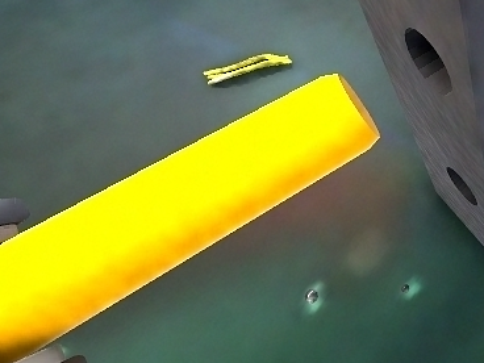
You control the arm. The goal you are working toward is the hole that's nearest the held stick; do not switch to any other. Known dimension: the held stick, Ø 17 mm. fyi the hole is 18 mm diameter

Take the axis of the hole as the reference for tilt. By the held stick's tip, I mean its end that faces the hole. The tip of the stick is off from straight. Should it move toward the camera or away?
away
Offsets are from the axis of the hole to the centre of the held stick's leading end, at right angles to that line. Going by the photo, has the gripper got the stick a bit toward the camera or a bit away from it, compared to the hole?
A bit toward the camera, 2.3 mm.
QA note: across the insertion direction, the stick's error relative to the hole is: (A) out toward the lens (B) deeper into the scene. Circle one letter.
A
